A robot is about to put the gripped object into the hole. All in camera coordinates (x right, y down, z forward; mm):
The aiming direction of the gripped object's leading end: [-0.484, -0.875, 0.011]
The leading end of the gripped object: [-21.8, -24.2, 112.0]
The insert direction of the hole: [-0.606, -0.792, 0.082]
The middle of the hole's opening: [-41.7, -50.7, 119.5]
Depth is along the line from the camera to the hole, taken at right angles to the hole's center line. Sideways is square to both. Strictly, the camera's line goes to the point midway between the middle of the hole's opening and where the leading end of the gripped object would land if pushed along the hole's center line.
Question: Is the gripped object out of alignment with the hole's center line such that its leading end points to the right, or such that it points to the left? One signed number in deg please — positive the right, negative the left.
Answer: +8
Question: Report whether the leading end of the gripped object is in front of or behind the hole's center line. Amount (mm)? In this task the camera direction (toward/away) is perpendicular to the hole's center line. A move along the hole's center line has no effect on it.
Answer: In front, 5 mm
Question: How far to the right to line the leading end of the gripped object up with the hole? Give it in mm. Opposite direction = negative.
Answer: 0
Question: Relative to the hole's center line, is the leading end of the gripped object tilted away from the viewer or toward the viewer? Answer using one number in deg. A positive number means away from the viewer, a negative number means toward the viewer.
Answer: -4
